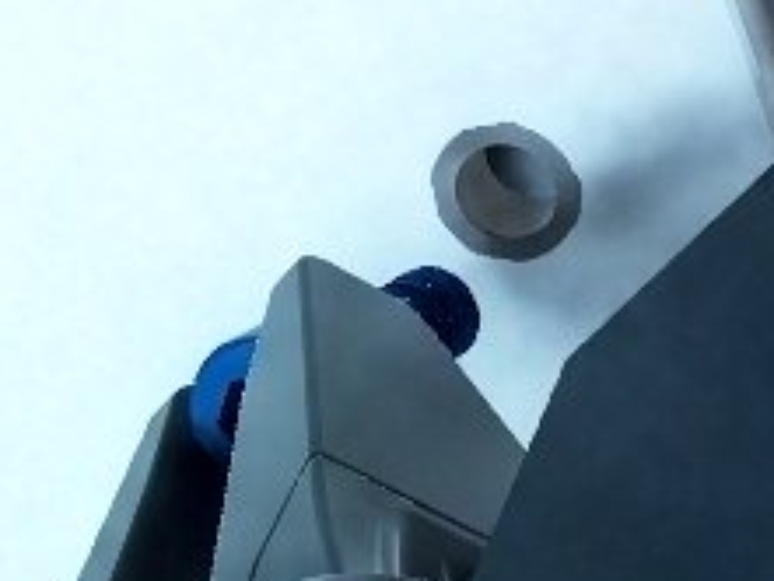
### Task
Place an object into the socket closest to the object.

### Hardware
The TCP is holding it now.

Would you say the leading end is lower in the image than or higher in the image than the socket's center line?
Lower

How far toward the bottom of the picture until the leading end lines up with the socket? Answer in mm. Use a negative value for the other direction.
-6.9
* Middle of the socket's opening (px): (505, 192)
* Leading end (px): (435, 312)
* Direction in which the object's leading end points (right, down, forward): [0.52, -0.21, 0.83]
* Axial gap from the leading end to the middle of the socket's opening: 10.6 mm
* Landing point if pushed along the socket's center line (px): (469, 262)
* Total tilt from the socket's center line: 13°
